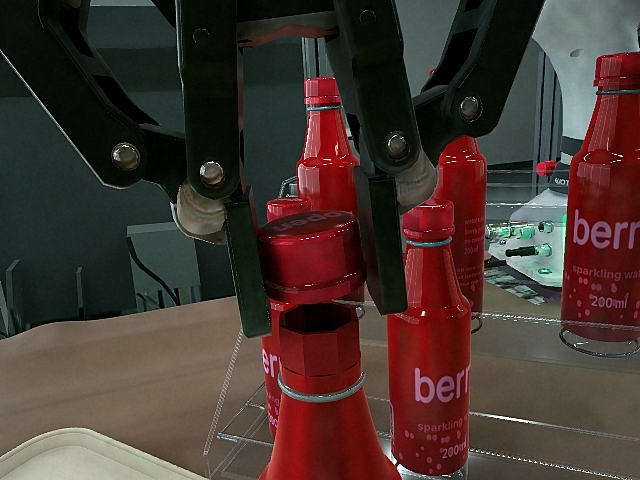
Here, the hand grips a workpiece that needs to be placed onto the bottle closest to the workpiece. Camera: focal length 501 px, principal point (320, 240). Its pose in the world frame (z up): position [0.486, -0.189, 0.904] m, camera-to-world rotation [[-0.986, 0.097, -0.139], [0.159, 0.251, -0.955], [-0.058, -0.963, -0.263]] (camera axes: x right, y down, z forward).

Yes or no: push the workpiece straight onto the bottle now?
No. Swing the workpiece's upper end 5° to the right, pivoting on its bottom. Then slide it straight on.
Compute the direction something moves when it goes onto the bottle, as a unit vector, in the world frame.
[0.00, 0.00, -1.00]
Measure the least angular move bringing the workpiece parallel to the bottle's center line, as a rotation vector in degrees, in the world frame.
[1, -5, 0]
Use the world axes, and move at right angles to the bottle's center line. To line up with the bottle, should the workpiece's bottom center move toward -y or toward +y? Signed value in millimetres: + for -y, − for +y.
0.5
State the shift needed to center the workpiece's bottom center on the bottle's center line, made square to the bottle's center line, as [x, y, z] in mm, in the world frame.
[-0.2, -0.5, 0.0]
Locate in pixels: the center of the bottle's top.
(318, 316)
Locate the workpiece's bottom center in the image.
(315, 281)
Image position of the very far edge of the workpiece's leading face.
(314, 263)
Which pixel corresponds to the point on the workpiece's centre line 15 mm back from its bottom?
(307, 230)
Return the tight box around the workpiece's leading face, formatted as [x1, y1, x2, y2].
[264, 262, 366, 303]
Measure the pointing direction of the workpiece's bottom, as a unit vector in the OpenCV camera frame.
[0.14, 0.95, 0.29]
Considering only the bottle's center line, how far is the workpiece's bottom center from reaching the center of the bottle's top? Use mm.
11.0 mm
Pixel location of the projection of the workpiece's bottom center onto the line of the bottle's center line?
(315, 280)
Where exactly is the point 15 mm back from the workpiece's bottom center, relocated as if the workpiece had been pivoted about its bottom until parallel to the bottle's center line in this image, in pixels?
(312, 229)
